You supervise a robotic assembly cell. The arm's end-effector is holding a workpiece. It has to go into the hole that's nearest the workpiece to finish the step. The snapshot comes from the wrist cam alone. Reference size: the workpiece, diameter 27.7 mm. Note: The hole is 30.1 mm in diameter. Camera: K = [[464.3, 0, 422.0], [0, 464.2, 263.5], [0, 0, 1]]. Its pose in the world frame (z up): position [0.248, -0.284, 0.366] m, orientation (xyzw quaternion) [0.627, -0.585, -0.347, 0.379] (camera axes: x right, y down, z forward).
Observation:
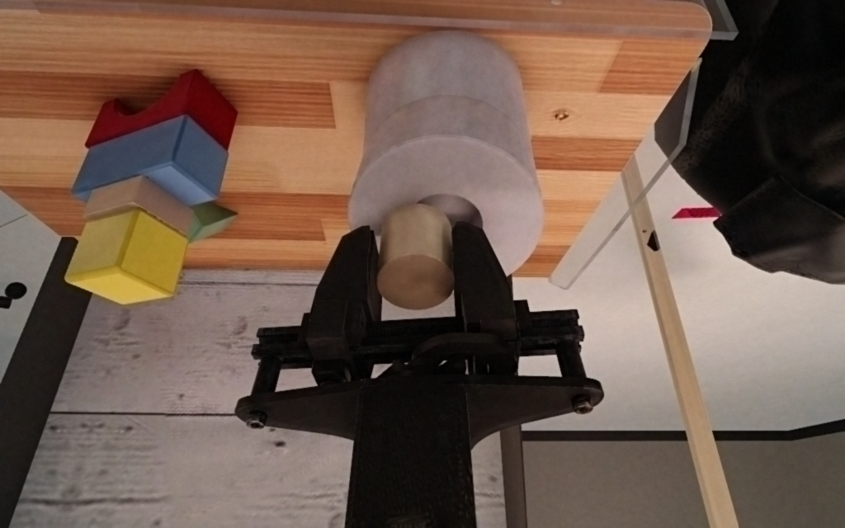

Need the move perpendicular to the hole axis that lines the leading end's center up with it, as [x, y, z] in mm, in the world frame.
[3.5, -10.6, -0.1]
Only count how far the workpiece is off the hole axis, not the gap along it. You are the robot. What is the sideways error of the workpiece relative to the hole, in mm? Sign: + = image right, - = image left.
-10.7 mm
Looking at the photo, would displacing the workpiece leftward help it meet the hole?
No
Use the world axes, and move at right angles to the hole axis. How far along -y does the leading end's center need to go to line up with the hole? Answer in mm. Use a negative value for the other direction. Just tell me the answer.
10.6
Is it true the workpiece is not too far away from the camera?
No
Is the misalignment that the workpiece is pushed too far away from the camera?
Yes
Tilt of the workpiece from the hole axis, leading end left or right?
Left
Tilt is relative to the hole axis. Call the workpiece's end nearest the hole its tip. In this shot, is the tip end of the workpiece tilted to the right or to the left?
It's tilted to the left.
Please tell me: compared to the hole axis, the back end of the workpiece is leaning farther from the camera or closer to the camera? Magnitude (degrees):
1° closer
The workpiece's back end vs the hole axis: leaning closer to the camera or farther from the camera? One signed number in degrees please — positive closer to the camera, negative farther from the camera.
1
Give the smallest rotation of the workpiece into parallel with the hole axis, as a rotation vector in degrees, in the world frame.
[-4, -1, 1]
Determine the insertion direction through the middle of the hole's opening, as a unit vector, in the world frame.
[-0.33, -0.10, -0.94]
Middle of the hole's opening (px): (444, 225)
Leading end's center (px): (416, 231)
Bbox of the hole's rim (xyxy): [406, 193, 482, 254]
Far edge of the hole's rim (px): (441, 254)
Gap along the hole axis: 1.4 mm
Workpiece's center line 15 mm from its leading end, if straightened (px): (413, 256)
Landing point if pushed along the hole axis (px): (417, 229)
